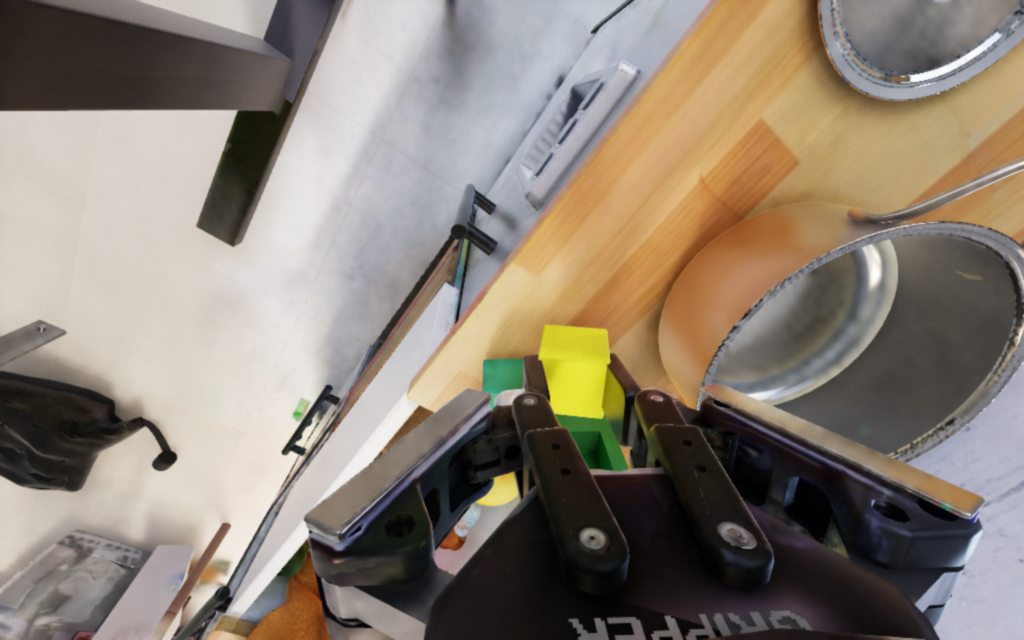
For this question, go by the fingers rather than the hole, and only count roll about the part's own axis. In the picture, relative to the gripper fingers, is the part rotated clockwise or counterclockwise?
It's rotated clockwise.
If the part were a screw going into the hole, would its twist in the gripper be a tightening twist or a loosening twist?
It would be a tightening twist of 11 degrees.
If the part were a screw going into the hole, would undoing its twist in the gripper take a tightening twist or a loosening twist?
It would take a loosening twist of 11 degrees.
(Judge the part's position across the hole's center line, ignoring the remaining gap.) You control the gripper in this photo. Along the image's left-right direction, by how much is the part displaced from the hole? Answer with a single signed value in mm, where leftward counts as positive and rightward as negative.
+7 mm
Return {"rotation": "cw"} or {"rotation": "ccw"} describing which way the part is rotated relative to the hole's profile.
{"rotation": "cw"}
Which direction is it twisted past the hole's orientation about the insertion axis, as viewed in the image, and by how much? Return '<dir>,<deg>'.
clockwise,12
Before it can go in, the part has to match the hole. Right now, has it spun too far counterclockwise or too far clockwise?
clockwise
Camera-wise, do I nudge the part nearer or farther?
farther
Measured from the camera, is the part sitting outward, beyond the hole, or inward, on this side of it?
Inward
